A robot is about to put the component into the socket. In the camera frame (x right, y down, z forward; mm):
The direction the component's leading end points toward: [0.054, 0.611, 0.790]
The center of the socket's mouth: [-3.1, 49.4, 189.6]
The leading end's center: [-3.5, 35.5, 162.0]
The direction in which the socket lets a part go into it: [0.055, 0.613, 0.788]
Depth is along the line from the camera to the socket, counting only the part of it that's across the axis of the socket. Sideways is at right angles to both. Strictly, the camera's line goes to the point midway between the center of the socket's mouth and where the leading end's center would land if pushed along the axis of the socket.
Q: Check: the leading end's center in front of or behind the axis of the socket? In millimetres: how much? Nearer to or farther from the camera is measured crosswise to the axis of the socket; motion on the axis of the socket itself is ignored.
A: 6.0 mm in front
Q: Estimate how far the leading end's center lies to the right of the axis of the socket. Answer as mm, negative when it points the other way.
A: 0.3
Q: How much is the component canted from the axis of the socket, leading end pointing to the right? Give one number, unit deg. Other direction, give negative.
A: 0
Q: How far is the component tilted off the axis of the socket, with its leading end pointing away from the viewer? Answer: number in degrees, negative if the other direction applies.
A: 0
